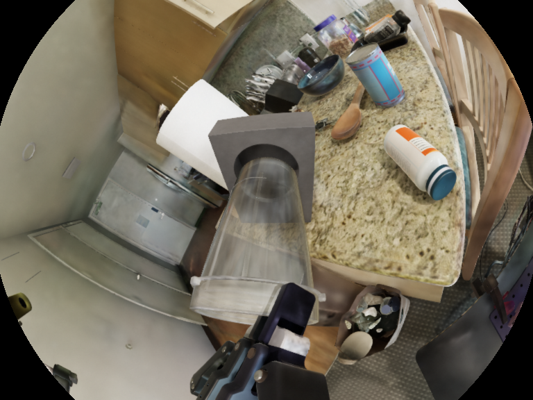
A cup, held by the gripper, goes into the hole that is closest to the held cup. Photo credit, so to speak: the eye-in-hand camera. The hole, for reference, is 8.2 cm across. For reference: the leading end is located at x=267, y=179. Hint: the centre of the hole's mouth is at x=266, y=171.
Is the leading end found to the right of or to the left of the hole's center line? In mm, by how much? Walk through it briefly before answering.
Leading end at x=267, y=179, hole at x=266, y=171
Gap along the axis ≈ 10.3 mm
Pushed straight in, it lands at x=268, y=174
Its miss has a component of 2.8 px to the right
Scale that way ≈ 0.8 px/mm
Offset = 2.8 / 0.8 = 3.5 mm
=> Right, 3.5 mm

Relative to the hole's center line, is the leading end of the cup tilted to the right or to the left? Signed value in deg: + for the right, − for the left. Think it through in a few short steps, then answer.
Leading end at x=267, y=179
50 mm back along its center line: x=264, y=212
If it were straight, that would be at x=263, y=212
The difference has a component of 0.6 px to the right
At about 0.96 px/mm, that's 0.6 / 0.96 = 0.6 mm
Its rear end leans asin(0.6 / 50) = 1° that way, so its leading end points to the left
=> -1

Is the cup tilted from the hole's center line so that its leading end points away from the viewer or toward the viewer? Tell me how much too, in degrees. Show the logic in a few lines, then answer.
Leading end at x=267, y=179
50 mm back along its center line: x=264, y=212
If it were straight, that would be at x=263, y=212
The difference has a component of 0.2 px toward the viewer
At about 0.58 px/mm, that's 0.2 / 0.58 = 0.3 mm
Its rear end leans asin(0.3 / 50) = 0° that way
=> 0°

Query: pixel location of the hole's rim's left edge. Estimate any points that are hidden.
x=233, y=167

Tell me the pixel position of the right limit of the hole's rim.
x=298, y=176

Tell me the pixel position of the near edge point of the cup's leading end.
x=271, y=156

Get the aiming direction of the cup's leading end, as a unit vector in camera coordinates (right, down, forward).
[0.07, -0.75, 0.66]

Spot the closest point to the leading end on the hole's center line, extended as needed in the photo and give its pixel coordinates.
x=265, y=177
